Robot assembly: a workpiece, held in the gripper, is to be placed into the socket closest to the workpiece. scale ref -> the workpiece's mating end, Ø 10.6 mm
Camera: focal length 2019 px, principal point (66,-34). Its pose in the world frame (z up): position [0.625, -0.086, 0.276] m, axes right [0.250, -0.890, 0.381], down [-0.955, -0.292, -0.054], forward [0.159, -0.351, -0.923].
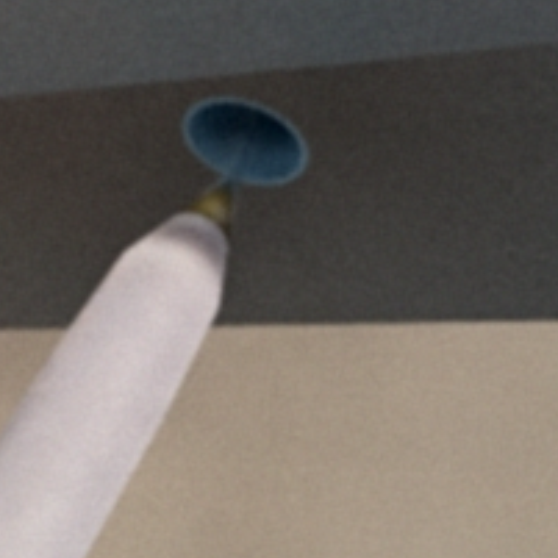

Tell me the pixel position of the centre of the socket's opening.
(244,141)
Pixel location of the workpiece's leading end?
(234,176)
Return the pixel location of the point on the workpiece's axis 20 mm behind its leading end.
(153,308)
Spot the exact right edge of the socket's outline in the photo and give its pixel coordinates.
(300,164)
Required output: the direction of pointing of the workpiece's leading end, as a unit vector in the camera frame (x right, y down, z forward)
[0.42, -0.50, 0.76]
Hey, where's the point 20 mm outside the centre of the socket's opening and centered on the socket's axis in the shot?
(181,301)
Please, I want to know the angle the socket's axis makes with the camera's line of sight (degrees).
53
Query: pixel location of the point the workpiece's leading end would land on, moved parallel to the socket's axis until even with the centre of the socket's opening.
(257,118)
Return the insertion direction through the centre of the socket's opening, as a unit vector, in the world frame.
[0.85, -0.33, -0.42]
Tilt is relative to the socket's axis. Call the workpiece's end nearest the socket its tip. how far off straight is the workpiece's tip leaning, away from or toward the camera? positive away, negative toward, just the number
+11°
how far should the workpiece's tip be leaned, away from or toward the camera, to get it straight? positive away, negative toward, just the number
-11°
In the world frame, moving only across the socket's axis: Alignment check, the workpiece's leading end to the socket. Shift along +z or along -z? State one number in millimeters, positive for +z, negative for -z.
-3.6
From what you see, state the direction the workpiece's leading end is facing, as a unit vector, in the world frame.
[0.71, -0.49, -0.51]
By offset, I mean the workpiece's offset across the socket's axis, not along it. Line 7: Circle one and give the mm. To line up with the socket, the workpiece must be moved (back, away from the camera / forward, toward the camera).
Back, away from the camera, 4.3 mm
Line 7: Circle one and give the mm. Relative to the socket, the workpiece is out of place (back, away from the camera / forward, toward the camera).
Forward, toward the camera, 4.3 mm
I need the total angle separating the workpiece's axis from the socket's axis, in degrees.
13
